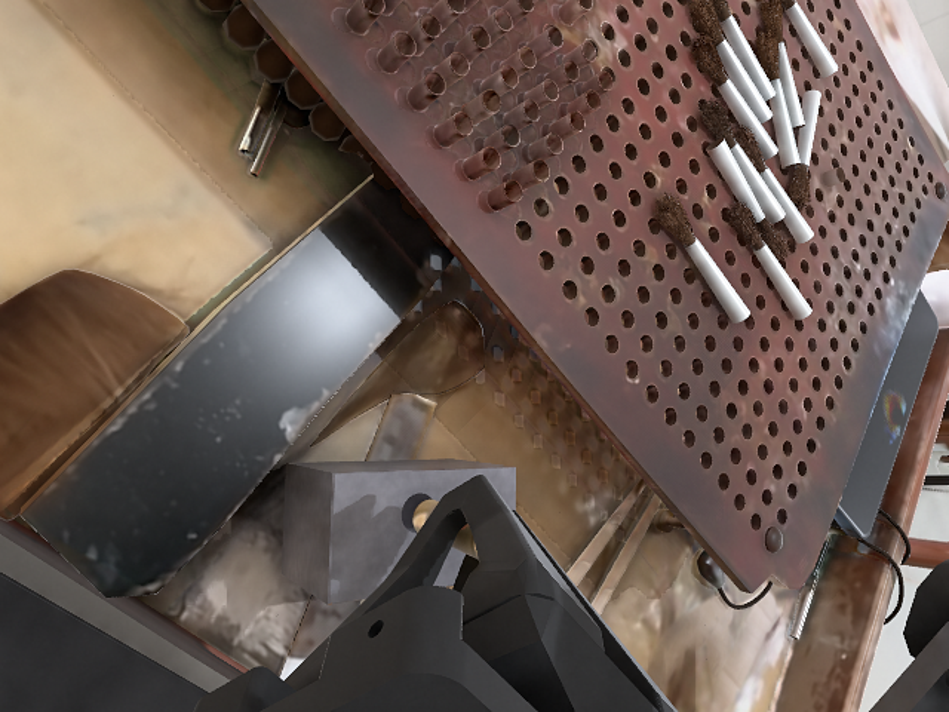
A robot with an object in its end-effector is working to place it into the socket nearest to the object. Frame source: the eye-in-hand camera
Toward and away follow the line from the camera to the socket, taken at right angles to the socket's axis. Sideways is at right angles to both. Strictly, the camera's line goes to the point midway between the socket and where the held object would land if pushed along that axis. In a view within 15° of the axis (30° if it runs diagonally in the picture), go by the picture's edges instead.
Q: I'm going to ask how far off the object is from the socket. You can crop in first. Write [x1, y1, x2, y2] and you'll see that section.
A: [380, 440, 530, 590]
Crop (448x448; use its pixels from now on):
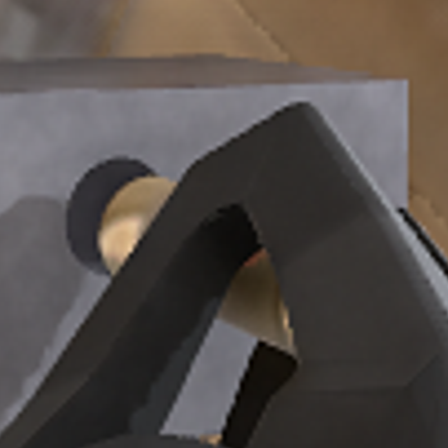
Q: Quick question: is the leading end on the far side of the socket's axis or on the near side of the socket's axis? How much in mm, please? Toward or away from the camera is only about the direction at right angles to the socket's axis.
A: near side, 4 mm
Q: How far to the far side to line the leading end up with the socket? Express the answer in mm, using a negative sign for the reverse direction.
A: +4
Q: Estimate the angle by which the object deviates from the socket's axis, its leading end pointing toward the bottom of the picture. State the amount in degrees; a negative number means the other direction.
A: -1
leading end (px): (145, 231)
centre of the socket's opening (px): (118, 216)
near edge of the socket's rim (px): (68, 203)
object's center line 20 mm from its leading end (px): (251, 264)
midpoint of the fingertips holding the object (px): (304, 193)
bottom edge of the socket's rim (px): (101, 276)
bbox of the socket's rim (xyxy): [65, 157, 168, 277]
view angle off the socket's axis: 30 degrees
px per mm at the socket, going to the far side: 7.9
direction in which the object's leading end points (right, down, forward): [-0.56, 0.05, 0.83]
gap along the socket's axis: 14 mm
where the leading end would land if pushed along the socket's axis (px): (82, 213)
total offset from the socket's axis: 4 mm
